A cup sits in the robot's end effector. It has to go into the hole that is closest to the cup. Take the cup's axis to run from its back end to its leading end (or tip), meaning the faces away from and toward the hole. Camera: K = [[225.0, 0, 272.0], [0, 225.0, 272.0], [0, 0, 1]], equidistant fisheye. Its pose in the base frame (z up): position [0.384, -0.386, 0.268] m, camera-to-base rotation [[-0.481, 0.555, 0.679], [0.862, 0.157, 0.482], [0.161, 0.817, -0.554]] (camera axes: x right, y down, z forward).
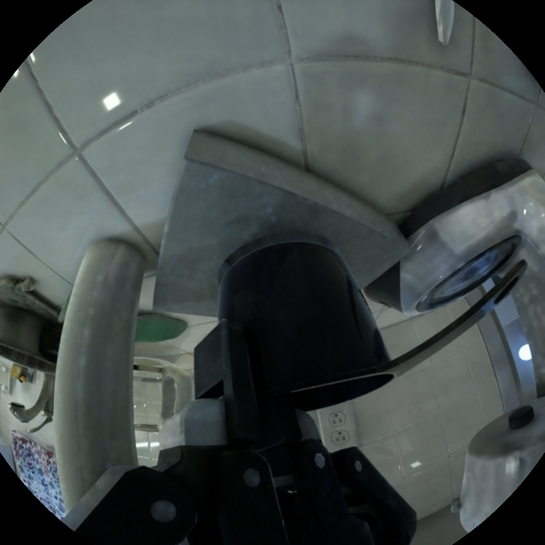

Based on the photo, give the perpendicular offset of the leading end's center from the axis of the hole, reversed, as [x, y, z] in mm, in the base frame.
[10.4, 7.2, 0.0]
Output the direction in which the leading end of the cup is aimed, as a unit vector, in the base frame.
[0.10, 0.09, -0.99]
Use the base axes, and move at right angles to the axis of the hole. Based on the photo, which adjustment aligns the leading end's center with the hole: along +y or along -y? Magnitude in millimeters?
+y, 7.2 mm
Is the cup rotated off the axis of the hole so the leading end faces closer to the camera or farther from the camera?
Farther
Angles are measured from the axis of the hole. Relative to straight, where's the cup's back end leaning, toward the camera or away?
It's leaning toward the camera.
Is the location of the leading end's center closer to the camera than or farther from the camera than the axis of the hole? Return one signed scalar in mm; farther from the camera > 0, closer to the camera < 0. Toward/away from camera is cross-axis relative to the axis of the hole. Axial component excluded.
-12.7
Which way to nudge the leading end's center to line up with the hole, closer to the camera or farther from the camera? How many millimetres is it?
Farther, 12.7 mm
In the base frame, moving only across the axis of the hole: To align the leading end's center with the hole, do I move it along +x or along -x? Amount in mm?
+x, 10.4 mm
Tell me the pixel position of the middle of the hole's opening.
(281, 276)
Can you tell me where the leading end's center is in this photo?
(285, 288)
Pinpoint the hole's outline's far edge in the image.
(287, 302)
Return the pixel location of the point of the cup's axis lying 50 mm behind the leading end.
(304, 379)
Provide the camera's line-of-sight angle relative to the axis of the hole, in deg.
58°
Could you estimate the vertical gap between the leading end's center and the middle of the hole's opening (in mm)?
15.8 mm
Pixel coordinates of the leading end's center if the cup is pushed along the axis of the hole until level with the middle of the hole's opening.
(280, 264)
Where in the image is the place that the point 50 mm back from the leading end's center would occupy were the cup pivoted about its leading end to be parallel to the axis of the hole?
(305, 381)
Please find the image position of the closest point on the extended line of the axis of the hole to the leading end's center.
(286, 298)
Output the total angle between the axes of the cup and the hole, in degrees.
8°
